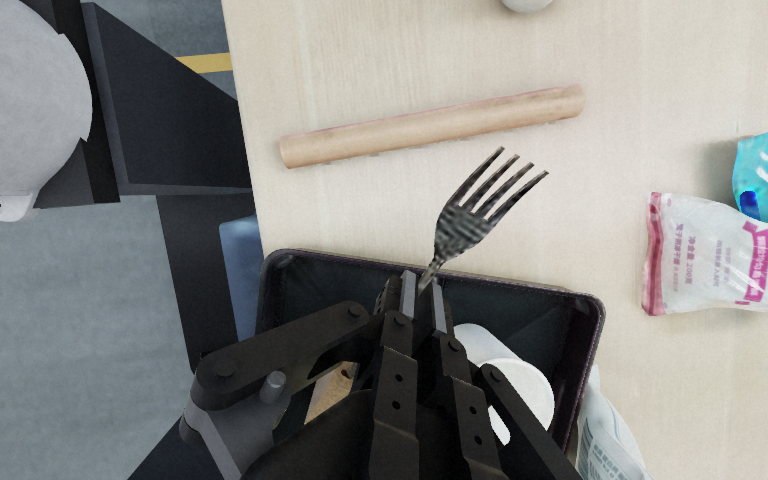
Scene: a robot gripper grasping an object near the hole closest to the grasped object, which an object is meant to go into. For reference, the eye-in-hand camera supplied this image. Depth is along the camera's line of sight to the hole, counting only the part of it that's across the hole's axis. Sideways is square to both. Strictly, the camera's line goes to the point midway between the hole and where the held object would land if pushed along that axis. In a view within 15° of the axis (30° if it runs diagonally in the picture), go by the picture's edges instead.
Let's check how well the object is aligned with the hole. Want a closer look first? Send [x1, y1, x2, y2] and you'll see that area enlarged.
[290, 330, 390, 430]
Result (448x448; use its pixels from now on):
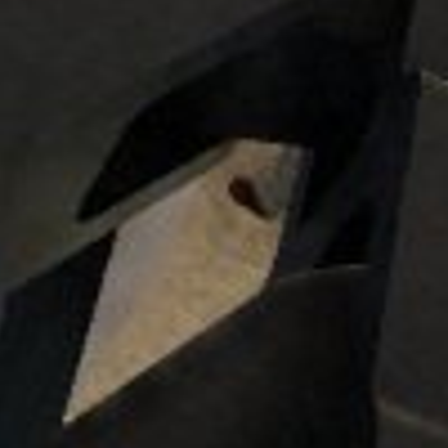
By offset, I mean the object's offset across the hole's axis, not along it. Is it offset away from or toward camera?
Toward
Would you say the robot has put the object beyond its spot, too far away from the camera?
No
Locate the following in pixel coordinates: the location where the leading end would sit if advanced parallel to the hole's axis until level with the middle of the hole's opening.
[268, 220]
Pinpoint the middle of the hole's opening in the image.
[265, 203]
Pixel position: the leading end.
[272, 213]
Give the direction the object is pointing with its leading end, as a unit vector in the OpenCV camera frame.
[-0.43, 0.72, 0.55]
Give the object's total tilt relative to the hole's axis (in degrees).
1.7
